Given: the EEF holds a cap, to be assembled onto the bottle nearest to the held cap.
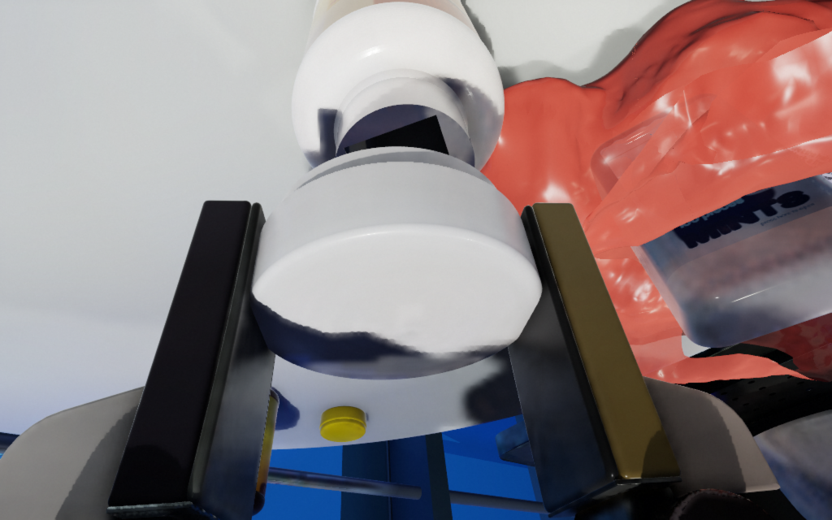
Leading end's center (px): (393, 238)
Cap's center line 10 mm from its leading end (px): (396, 291)
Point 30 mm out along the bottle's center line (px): (416, 265)
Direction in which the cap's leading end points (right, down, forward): [-0.08, -0.79, 0.60]
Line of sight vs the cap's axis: 50°
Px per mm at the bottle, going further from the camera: 3.7
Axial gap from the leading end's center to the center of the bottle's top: 32.5 mm
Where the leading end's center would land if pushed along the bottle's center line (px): (386, 135)
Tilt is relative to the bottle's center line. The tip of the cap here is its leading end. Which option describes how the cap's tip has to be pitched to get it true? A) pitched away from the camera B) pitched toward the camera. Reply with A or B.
A
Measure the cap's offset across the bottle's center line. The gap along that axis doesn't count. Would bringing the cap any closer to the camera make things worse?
Yes
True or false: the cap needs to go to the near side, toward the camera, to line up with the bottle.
False
